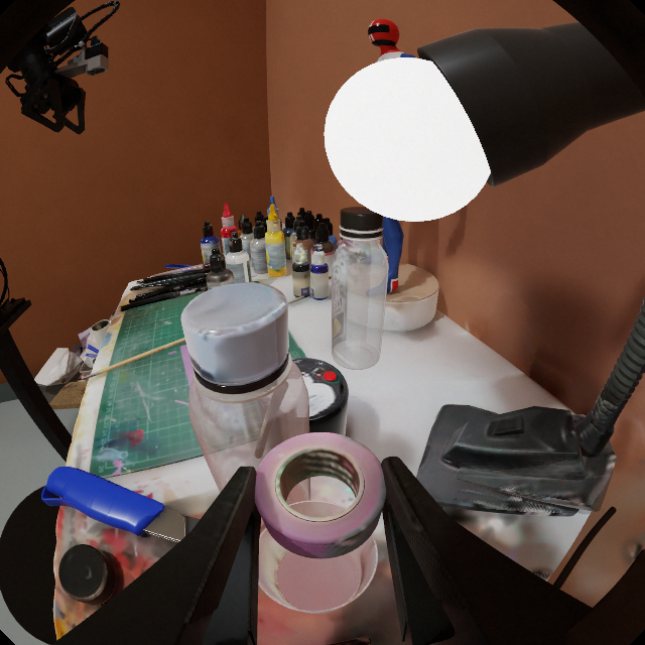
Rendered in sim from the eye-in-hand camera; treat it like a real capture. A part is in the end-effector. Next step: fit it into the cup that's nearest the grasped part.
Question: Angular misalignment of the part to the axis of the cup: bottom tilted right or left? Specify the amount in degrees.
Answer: 0°
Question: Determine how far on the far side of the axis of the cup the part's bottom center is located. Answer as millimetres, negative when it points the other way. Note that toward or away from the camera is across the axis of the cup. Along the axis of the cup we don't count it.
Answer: 10
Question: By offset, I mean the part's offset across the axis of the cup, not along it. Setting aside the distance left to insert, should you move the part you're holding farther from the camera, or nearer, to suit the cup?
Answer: Nearer
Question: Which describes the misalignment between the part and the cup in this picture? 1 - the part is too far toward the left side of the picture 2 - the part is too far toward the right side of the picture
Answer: 2
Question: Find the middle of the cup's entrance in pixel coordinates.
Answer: [313, 553]
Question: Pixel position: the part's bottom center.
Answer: [321, 504]
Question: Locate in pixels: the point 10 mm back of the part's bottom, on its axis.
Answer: [320, 492]
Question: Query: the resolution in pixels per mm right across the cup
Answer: 2.4
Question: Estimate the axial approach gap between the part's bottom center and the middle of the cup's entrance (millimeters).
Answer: 32
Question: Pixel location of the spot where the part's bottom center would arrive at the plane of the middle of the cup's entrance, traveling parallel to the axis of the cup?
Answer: [322, 533]
